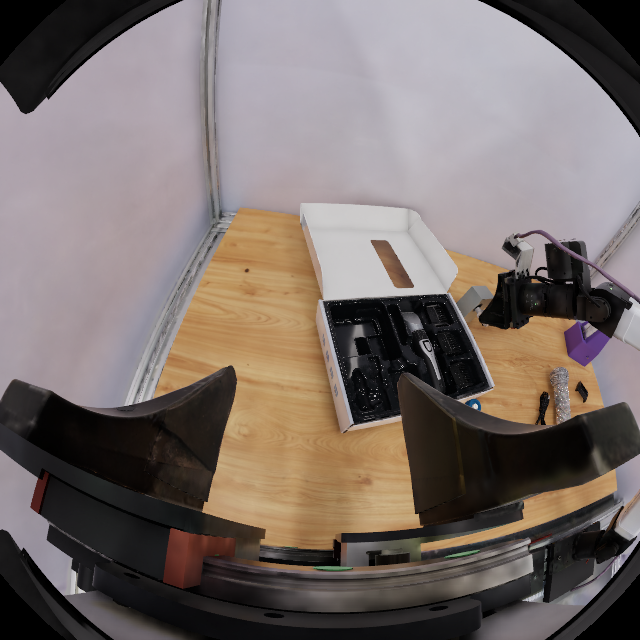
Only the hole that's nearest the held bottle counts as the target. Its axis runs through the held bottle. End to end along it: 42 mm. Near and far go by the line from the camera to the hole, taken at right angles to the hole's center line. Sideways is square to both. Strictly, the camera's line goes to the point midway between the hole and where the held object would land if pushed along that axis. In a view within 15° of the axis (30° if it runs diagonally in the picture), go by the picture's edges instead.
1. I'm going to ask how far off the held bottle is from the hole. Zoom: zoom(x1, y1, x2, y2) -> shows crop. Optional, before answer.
zoom(450, 250, 550, 350)
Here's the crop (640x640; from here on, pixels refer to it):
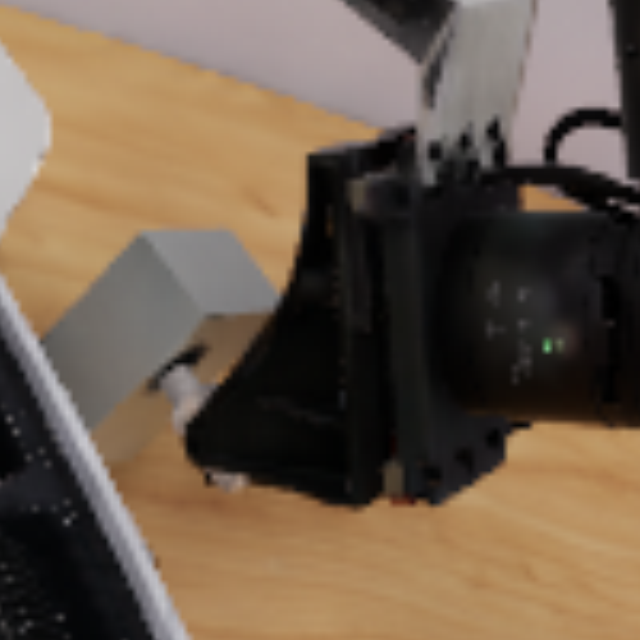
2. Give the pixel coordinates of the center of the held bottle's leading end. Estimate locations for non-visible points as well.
(171, 375)
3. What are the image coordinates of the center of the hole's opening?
(176, 368)
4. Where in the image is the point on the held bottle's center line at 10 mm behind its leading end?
(190, 399)
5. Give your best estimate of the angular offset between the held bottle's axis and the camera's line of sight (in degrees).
77
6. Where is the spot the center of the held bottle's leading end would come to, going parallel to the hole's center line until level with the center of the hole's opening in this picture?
(170, 373)
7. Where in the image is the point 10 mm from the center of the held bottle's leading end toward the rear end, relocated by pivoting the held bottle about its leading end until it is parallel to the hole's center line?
(189, 399)
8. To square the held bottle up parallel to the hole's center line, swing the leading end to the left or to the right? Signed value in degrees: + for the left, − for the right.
-3
